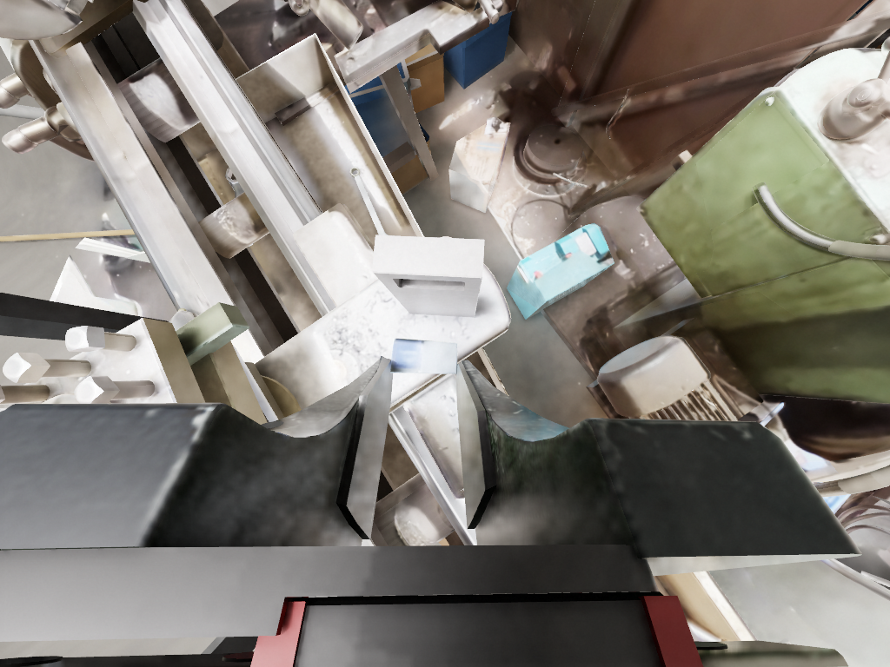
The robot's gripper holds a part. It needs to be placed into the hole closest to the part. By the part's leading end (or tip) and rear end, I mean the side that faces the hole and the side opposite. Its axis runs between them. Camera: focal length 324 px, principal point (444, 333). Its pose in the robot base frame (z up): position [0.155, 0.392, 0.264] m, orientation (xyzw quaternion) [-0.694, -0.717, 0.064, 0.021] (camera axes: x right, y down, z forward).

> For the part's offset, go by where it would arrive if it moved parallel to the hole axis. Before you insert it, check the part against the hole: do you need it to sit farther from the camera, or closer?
Closer
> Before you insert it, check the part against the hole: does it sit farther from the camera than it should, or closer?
Farther
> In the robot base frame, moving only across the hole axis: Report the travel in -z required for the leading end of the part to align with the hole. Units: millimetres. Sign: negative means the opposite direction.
-11.2
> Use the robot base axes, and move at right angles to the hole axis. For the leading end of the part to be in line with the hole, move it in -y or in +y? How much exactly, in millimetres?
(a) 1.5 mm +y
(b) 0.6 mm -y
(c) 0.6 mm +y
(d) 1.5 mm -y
a
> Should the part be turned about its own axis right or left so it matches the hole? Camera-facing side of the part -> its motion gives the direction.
Left
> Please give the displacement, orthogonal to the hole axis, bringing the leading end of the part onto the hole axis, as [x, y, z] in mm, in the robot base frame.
[0.0, 1.5, 11.2]
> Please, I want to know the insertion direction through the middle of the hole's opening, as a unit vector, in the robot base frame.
[-1.00, 0.03, 0.00]
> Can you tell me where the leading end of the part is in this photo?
(425, 341)
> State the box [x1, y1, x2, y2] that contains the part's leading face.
[393, 337, 458, 344]
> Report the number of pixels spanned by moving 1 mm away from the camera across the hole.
0.6
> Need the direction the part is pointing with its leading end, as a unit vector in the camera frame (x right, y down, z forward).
[0.07, -0.99, 0.09]
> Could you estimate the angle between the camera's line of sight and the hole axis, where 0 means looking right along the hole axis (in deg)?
74.9
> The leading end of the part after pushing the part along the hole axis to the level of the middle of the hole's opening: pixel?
(429, 291)
